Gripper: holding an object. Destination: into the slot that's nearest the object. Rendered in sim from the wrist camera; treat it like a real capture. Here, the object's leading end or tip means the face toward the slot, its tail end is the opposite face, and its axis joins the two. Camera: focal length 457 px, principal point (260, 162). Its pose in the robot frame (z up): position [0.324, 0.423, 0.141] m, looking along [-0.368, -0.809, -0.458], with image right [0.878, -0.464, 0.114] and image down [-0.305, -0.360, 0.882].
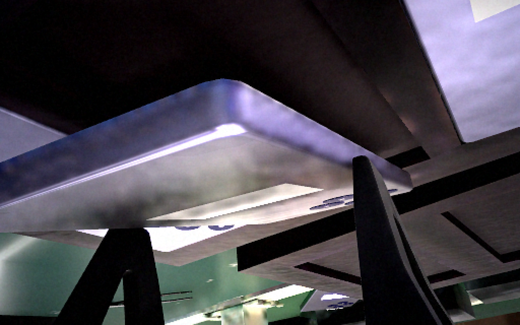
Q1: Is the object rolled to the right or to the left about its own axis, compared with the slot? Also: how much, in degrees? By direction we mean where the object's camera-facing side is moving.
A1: 4° right
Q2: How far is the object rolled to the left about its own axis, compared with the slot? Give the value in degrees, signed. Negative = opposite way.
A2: -4
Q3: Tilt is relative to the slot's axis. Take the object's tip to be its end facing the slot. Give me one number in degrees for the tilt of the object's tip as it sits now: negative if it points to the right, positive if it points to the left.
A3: +3°
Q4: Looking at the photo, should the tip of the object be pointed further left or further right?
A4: It should be pointed further right.
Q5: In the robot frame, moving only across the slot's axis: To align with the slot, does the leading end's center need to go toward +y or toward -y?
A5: -y
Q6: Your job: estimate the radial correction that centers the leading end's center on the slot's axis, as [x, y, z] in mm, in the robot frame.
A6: [4.4, -7.1, 0.0]
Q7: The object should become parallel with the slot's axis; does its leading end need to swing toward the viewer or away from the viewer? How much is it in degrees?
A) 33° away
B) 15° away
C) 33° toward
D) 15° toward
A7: B
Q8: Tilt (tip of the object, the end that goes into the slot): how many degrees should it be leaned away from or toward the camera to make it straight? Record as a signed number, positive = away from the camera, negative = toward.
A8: 15°
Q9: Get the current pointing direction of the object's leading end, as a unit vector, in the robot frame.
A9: [0.06, 0.26, -0.96]
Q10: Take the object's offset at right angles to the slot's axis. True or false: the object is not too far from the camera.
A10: True
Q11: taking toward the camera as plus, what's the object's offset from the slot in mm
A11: +4.7 mm
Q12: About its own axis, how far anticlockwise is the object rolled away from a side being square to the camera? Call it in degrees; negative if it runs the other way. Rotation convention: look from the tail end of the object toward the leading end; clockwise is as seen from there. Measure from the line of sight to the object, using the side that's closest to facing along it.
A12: 26
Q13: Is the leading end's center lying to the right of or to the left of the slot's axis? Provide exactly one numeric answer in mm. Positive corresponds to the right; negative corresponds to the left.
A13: -6.8
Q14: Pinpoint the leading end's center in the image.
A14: (254, 179)
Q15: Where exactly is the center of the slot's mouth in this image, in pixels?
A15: (267, 118)
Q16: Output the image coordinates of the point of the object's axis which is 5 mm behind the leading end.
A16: (257, 194)
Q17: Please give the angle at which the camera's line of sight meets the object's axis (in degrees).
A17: 80
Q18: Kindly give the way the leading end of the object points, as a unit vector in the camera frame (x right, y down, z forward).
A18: [-0.18, -0.96, 0.20]
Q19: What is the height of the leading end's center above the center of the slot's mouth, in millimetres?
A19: 25.2
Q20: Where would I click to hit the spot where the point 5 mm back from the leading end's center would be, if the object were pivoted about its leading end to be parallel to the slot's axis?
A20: (256, 193)
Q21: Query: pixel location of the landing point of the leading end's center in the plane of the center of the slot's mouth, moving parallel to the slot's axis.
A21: (246, 113)
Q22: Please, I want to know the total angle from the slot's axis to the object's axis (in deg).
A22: 16
